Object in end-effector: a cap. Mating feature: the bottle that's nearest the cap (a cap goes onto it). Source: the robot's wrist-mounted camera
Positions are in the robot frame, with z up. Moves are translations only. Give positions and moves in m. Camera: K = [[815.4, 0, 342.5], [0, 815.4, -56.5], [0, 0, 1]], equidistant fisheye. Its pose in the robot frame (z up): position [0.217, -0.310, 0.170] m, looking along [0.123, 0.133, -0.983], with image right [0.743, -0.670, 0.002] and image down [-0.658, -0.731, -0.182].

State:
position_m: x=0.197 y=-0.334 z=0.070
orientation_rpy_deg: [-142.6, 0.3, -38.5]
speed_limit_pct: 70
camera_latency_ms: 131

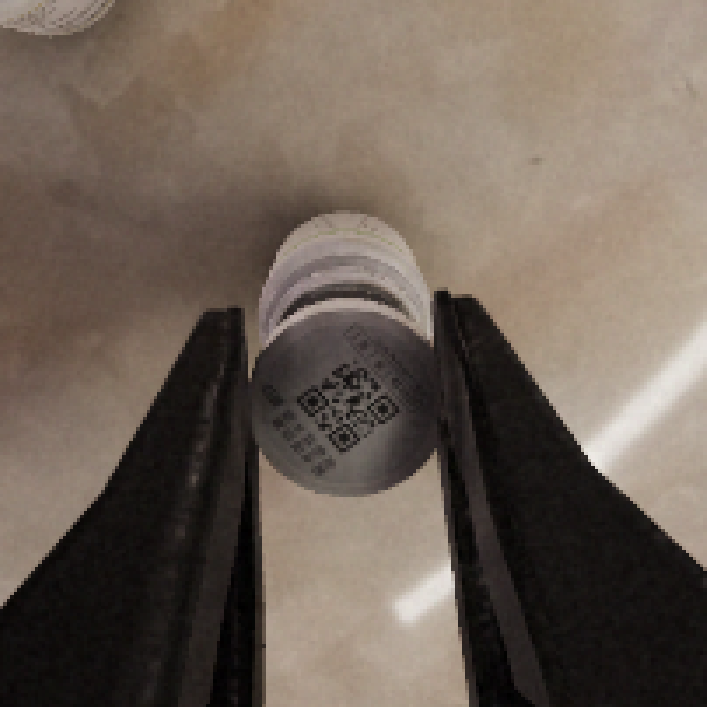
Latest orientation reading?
[-142.6, 0.3, -38.5]

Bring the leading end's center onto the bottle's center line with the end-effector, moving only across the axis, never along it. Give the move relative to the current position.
x=0.002 y=0.002 z=0.000
